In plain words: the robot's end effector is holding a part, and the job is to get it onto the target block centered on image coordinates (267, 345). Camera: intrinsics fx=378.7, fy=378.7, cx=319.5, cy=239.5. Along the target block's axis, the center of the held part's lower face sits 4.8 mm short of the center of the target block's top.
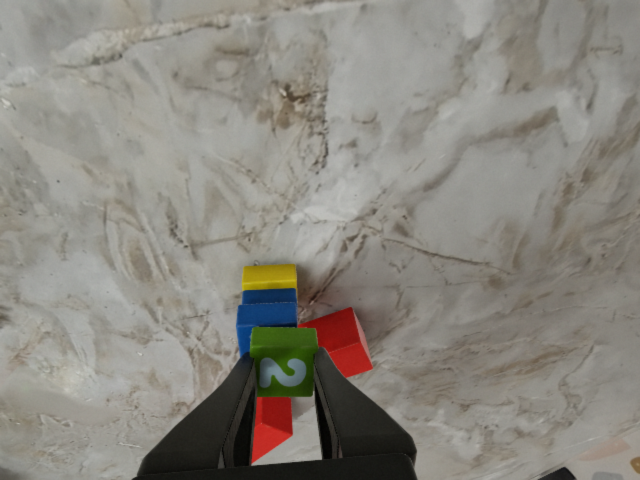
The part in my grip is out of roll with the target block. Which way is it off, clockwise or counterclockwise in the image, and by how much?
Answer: Clockwise, by 5°.

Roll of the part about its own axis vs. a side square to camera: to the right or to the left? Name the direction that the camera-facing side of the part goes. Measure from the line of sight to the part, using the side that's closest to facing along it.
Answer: right

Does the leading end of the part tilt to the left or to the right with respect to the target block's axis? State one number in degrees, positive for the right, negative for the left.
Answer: +1

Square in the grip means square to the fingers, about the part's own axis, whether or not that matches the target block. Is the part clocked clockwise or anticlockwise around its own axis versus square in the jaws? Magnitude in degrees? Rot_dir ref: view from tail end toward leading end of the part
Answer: clockwise, 6°

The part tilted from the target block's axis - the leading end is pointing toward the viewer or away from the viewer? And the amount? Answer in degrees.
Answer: away, 11°
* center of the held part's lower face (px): x=282, y=351
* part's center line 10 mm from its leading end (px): x=282, y=366
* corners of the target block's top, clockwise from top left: x=234, y=326, x=297, y=322, x=298, y=361, x=240, y=366
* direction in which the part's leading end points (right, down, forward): [-0.09, -0.40, 0.91]
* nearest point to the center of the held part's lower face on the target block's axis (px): x=267, y=353
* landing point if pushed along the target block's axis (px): x=282, y=343
